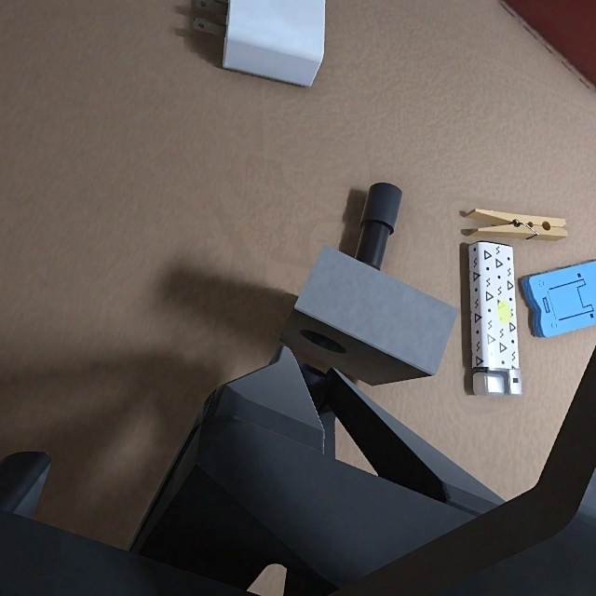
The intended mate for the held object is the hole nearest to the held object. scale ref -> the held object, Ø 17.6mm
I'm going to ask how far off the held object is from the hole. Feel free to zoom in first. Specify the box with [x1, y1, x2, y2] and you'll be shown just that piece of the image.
[270, 290, 390, 410]
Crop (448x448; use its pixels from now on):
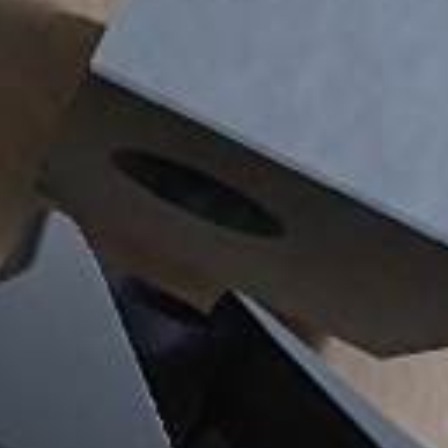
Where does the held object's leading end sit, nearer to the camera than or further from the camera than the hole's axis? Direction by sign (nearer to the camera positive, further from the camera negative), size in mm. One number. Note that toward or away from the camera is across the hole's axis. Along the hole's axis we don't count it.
9.9
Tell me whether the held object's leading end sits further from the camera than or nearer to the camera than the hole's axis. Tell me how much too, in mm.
9.9 mm nearer
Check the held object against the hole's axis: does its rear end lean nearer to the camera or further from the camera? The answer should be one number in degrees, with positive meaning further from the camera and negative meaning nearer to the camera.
16
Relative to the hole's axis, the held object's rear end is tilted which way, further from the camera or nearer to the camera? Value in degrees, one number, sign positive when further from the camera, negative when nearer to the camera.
16
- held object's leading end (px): (144, 293)
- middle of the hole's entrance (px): (196, 194)
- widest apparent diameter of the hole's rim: 193 px
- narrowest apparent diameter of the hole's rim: 42 px
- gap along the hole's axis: 12.7 mm
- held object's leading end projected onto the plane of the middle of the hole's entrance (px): (199, 170)
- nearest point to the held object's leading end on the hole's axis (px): (144, 309)
